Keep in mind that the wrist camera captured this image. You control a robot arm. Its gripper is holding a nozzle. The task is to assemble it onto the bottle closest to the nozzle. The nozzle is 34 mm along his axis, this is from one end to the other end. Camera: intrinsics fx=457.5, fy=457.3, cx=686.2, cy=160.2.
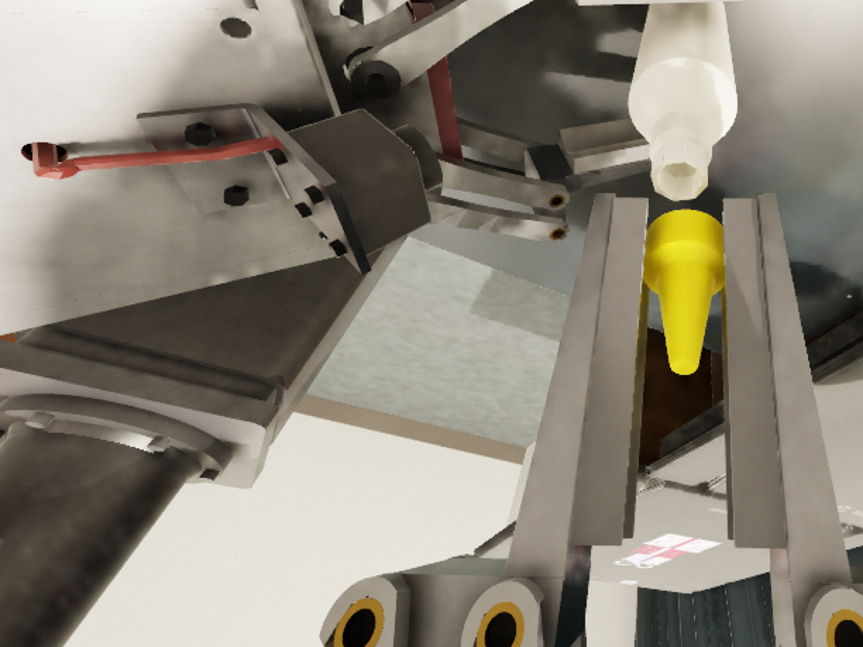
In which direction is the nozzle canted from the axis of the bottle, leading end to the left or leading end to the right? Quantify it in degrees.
0°

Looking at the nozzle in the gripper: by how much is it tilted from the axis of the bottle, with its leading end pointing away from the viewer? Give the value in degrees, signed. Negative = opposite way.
4

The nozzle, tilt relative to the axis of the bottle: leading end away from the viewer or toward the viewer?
Away

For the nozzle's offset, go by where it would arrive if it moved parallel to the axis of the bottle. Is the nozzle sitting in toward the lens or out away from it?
out

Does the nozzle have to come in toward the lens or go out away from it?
in

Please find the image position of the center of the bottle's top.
(679, 180)

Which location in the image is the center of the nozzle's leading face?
(686, 238)

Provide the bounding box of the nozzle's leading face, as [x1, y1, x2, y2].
[645, 207, 726, 267]

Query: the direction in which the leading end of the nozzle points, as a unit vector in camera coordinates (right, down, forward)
[0.01, -0.56, 0.83]

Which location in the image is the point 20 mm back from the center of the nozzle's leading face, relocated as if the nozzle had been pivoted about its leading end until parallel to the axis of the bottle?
(684, 310)

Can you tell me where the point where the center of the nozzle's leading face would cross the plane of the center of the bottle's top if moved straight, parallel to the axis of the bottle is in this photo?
(687, 194)
